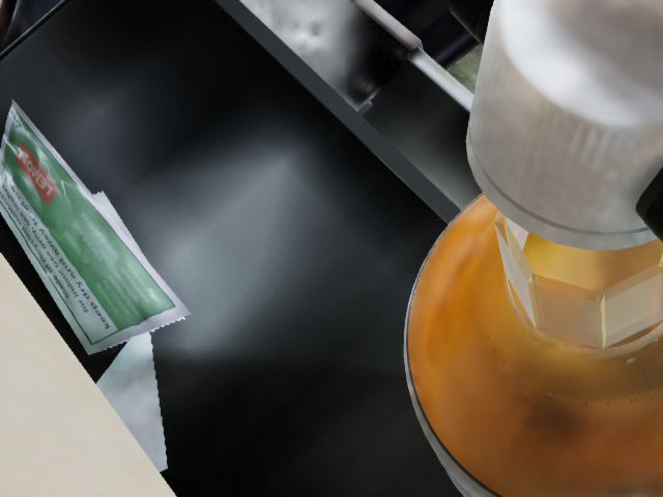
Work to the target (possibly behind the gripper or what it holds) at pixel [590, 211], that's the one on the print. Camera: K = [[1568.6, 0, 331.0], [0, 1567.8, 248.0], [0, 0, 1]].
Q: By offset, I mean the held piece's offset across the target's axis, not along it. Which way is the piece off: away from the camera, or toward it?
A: away
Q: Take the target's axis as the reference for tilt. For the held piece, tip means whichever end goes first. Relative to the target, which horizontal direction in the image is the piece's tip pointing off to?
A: Left
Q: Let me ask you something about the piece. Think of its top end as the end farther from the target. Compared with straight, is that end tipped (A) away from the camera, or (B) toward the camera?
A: A
